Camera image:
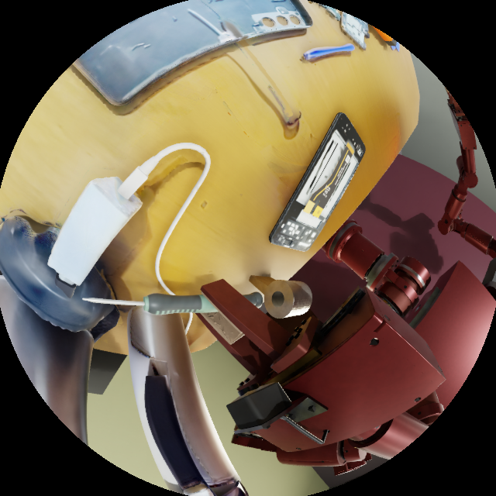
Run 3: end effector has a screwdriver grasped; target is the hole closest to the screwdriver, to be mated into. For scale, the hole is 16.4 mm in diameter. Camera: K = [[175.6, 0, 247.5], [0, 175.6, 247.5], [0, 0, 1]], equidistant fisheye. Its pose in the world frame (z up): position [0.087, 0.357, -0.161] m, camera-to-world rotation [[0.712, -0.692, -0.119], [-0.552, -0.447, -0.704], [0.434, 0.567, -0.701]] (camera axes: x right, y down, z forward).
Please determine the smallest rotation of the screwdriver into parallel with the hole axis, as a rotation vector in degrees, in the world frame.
[-4, -2, 1]
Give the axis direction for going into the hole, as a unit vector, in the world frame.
[0.34, -0.94, 0.00]
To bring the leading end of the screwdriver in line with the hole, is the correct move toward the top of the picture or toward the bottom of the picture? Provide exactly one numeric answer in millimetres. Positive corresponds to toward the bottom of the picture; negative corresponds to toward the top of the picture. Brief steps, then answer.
Leading end at [258, 299], hole at [277, 299]
Gap along the axis ≈ 26.6 mm
Pushed straight in, it lands at [277, 299]
Its miss has a component of 0.0 px toward the bottom of the picture
Scale that way ≈ 0.98 px/mm
Offset = 0.0 / 0.98 = 0.0 mm
Answer: 0.0
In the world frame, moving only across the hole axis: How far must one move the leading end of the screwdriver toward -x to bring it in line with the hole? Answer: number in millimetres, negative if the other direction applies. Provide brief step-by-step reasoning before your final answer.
Move toward the bottom of the picture ≈ 0.0 mm, along [-0.62, -0.23, 0.75]
Move away from the viewer ≈ -0.2 mm, along [-0.70, -0.26, -0.66]
x: 0.0 × -0.62 + -0.2 × -0.7 = 0.1 mm
Answer: -0.1
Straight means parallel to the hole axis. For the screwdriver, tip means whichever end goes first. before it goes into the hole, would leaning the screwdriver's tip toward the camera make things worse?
no
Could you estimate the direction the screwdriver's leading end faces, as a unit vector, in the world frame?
[0.33, -0.94, -0.08]
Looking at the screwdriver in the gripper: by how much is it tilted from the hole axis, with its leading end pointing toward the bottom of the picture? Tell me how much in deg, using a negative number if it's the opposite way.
-3
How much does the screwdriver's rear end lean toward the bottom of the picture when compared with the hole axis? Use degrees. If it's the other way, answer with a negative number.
3
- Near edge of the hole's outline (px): [284, 298]
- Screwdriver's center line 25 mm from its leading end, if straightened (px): [235, 299]
